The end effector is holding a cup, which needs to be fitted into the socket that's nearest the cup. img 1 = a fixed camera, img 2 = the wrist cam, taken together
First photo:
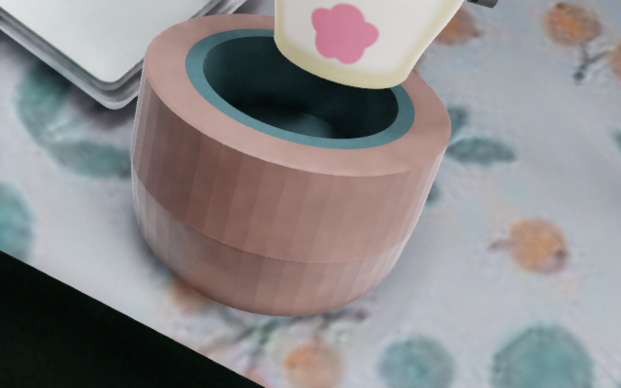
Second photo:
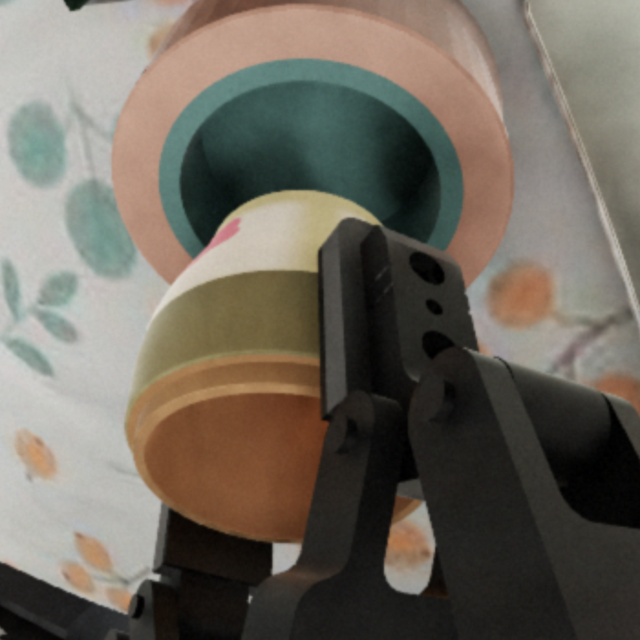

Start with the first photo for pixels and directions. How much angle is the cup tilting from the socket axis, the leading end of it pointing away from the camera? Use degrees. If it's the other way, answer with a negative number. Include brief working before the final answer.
If it were straight, the cup would be seen about 66° from end-on
It's seen about 69° from end-on
Its rear end leans 69 - 66 = 3° further from the camera, so its leading end points nearer to the camera
Answer: -3
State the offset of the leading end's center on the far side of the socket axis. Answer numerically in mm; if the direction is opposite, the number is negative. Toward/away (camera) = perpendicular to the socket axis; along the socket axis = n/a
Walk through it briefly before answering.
The first photo: leading end at (340, 56), socket at (302, 83)
The second photo: leading end at (303, 260), socket at (308, 198)
Let g be the gap along the axis, d the offset away from the first photo's camera, and s the offset to the right in the first photo
s ≈ 8.7 mm
In the first photo it looks 10.5 mm out along the axis: 0.9 g + 0.44 d - 0.01 s = 10.5
In the second photo it looks 0.9 mm across the axis (right is positive): 0.87 d - 0.5 s = 0.9
Solving: g = 8.8 mm, d = 6.0 mm
Answer: 6.0
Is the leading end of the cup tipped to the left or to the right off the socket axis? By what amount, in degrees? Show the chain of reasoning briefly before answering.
Leading end at (340, 56)
10 mm back along its center line: (350, 24)
If it were straight, that would be at (349, 25)
The difference has a component of 0.5 px to the right
At about 3.51 px/mm, that's 0.5 / 3.51 = 0.1 mm
Its rear end leans asin(0.1 / 10) = 1° that way, so its leading end points to the left
Answer: Left, 1°
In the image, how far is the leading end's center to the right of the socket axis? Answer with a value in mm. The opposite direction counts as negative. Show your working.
Leading end at (340, 56), socket at (302, 83)
Gap along the axis ≈ 8.9 mm
Pushed straight in, it lands at (332, 82)
Its miss has a component of 29.5 px to the right
Scale that way ≈ 3.41 px/mm
Offset = 29.5 / 3.41 = 8.7 mm
Answer: 8.7
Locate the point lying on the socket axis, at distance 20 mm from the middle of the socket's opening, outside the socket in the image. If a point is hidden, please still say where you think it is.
(319, 20)
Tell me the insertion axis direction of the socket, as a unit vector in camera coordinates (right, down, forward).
[-0.24, 0.80, 0.55]
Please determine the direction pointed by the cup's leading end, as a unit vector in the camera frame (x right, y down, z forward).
[-0.26, 0.82, 0.50]
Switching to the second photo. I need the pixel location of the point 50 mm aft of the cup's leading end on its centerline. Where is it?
(285, 449)
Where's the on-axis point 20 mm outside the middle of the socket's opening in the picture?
(300, 255)
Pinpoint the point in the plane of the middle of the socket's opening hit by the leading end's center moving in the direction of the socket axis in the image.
(307, 236)
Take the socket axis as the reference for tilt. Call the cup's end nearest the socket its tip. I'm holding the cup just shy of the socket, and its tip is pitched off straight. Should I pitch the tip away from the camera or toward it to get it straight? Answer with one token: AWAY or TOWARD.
AWAY
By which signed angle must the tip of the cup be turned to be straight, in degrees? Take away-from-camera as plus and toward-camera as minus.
+2°
